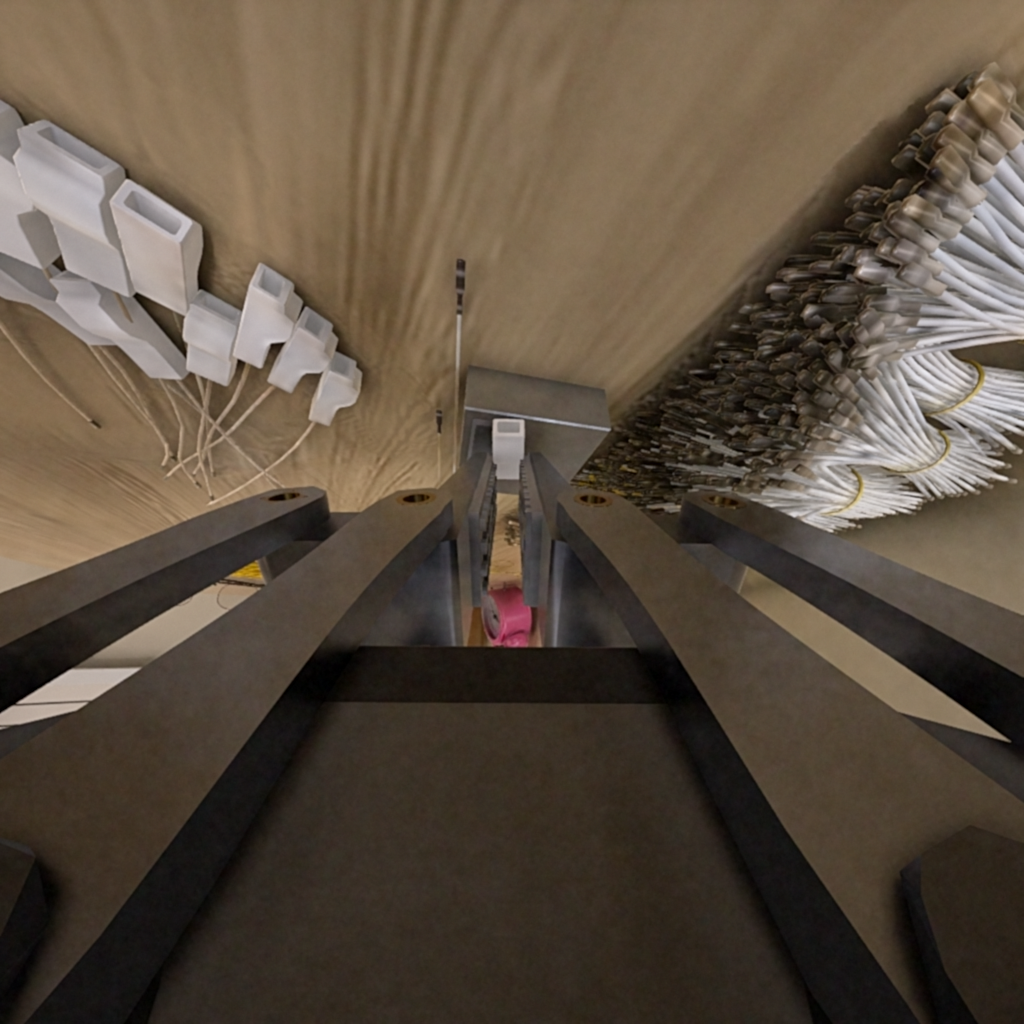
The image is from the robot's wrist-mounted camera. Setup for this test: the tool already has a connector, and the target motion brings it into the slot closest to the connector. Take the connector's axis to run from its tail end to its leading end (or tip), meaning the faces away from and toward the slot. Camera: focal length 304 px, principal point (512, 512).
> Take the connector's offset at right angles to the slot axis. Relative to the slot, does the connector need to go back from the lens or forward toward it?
Back from the lens, 11 mm.

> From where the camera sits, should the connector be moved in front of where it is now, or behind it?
behind

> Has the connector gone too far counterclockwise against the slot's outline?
Yes

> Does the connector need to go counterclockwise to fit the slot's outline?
No

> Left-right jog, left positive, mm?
7 mm
